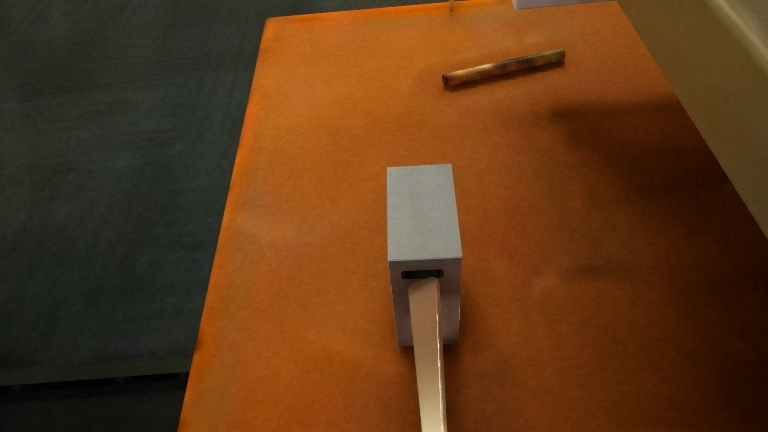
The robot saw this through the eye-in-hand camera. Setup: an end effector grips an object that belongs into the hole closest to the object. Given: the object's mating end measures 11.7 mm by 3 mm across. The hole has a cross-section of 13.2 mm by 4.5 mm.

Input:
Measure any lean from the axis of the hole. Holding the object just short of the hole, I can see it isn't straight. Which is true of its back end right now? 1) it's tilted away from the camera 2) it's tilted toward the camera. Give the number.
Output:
2

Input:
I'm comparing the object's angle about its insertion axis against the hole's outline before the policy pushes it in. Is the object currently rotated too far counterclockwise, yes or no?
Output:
Yes.

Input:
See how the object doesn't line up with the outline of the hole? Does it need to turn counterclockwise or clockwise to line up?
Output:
clockwise
